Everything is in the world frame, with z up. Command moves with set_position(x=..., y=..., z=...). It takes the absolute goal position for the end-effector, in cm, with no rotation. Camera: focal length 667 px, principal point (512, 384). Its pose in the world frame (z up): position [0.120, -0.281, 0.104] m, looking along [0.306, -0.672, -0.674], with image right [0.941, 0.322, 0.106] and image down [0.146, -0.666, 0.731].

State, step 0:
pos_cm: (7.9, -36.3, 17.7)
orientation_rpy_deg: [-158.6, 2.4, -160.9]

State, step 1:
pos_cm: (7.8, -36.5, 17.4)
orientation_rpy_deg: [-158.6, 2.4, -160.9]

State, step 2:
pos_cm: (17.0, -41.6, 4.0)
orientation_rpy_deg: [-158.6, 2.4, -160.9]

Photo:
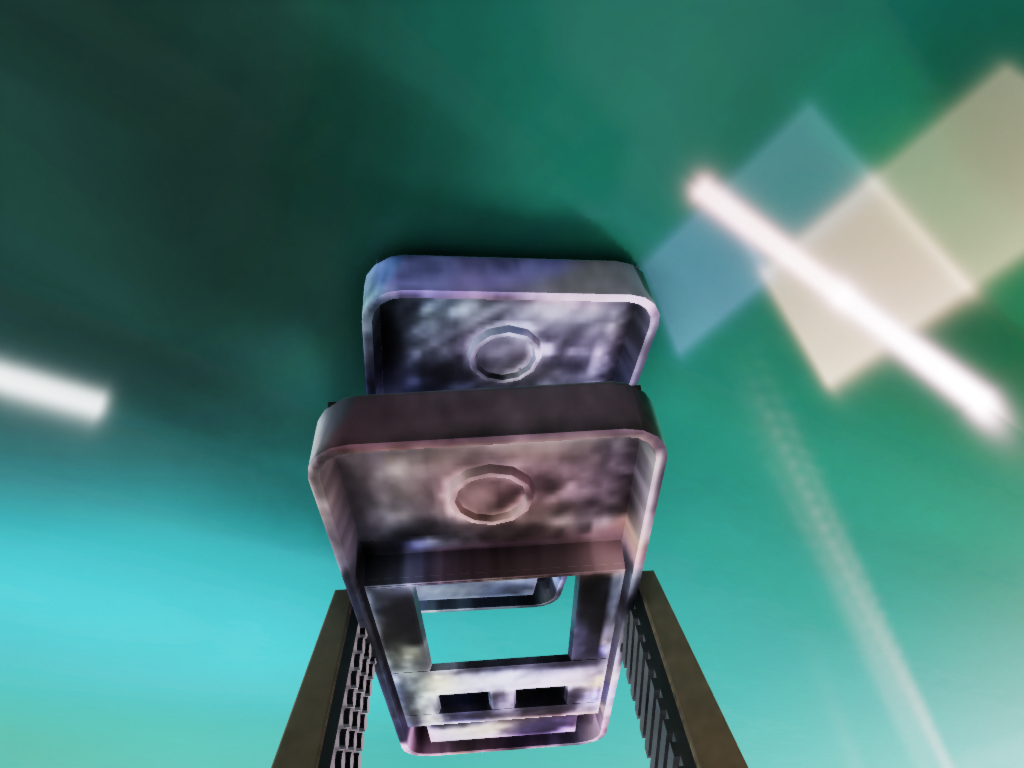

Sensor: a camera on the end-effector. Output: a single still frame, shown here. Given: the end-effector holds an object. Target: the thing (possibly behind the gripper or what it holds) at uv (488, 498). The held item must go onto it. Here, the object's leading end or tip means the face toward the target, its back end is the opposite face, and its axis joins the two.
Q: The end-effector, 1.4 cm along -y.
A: set_position(x=17.0, y=-43.0, z=4.0)
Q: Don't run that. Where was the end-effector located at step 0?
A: (7.9, -36.3, 17.7)
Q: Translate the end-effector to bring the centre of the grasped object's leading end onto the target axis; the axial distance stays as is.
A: set_position(x=16.9, y=-41.3, z=4.0)
